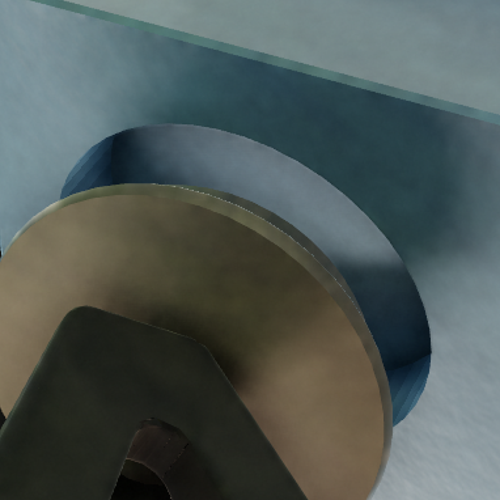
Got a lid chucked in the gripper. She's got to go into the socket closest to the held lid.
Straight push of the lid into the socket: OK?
No. Tilt the lid's rear end 13° away from the camera, pivoting on its leading end. Then slide it straight in.
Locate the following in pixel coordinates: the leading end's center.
(209, 334)
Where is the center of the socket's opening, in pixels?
(233, 294)
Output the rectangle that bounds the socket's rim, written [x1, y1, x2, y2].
[57, 124, 429, 448]
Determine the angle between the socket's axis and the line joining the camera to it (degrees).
50°
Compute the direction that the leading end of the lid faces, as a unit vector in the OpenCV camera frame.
[0.42, -0.39, 0.82]
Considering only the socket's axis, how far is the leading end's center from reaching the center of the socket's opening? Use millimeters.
6.9 mm
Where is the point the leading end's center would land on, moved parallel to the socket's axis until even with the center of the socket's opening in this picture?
(237, 293)
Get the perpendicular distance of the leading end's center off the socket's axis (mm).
0.5 mm
